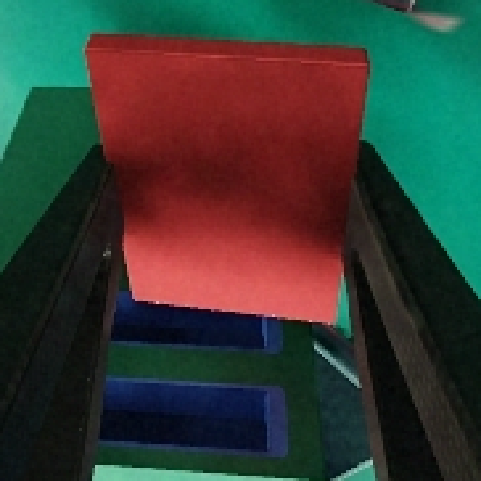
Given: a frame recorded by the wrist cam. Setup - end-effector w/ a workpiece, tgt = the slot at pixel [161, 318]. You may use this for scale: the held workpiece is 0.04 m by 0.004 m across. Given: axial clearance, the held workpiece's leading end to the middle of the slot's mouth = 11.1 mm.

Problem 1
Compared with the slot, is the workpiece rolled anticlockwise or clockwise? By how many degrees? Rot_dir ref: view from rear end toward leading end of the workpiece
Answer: 4 degrees clockwise

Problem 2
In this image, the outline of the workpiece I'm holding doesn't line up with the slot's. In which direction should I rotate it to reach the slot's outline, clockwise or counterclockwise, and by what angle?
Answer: Counterclockwise, 4°.

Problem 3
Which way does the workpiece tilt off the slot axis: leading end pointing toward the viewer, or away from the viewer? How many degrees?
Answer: 1 degree toward

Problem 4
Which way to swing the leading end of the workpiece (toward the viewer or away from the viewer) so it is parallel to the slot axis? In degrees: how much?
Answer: 1 degree away

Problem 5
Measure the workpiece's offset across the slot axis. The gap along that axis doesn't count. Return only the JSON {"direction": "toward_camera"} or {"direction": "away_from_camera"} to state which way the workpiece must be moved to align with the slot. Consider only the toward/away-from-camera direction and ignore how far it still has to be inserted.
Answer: {"direction": "away_from_camera"}
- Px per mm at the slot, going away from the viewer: 5.5
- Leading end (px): [232, 301]

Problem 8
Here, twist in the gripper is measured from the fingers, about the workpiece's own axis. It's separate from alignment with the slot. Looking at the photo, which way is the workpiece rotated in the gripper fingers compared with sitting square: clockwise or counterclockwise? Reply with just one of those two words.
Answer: clockwise

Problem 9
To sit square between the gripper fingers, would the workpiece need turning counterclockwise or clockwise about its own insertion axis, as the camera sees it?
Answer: Counterclockwise
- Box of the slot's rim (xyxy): [53, 290, 267, 349]

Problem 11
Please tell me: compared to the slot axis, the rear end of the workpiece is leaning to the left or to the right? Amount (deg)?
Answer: 0 degrees
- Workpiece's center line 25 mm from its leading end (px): [229, 227]
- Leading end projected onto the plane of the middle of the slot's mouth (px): [233, 328]
